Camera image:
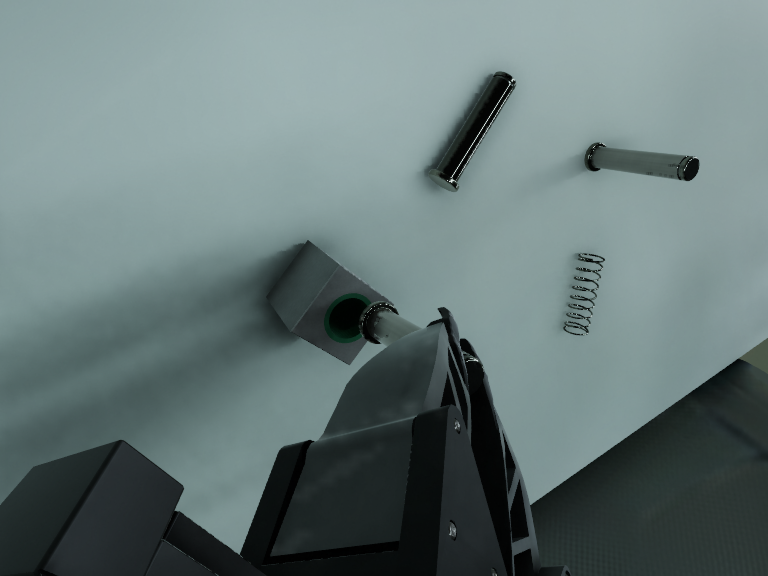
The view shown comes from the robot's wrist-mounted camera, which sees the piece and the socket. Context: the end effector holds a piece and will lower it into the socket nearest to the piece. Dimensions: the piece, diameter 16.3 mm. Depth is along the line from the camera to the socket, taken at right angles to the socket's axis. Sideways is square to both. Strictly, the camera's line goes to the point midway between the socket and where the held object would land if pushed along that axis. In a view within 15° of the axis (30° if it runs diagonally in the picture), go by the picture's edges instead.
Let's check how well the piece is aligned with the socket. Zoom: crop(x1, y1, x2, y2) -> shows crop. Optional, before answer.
crop(300, 260, 430, 390)
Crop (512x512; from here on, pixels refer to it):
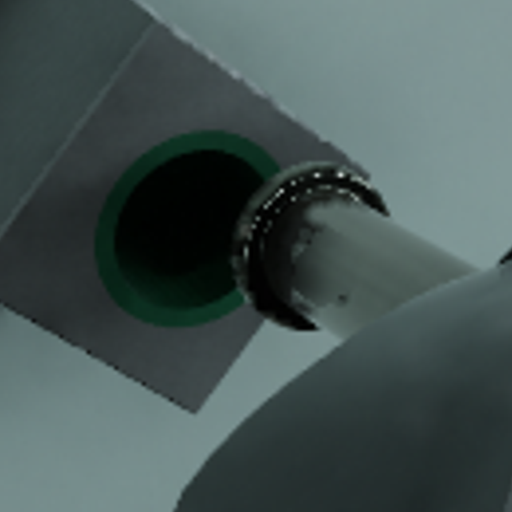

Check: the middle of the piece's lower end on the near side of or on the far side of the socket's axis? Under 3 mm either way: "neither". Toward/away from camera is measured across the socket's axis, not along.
neither

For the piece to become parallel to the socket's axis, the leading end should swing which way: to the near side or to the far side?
Near side

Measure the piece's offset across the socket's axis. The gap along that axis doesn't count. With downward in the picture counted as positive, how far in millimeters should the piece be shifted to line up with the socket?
+6.7 mm

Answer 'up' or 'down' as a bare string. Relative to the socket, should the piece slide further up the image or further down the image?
down

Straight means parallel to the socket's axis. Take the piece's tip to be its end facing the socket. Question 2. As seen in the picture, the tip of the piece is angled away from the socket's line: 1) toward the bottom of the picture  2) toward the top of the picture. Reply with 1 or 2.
1

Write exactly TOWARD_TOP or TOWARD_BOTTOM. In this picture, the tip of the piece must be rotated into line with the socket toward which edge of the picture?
TOWARD_TOP

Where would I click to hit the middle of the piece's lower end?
[306, 242]

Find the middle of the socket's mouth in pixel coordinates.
[195, 230]

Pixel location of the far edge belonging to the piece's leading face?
[359, 292]

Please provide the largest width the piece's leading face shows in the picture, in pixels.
170 px

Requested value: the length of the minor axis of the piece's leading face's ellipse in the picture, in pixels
146 px

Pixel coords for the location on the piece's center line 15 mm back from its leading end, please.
[378, 287]

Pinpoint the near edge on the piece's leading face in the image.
[251, 191]

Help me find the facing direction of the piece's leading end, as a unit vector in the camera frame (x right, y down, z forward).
[-0.44, -0.21, 0.88]

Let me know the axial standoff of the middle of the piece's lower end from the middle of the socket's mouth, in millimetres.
15.6 mm

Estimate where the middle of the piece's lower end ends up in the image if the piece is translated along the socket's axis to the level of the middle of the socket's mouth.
[241, 184]

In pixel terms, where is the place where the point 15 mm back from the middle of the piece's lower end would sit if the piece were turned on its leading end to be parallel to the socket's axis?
[379, 307]
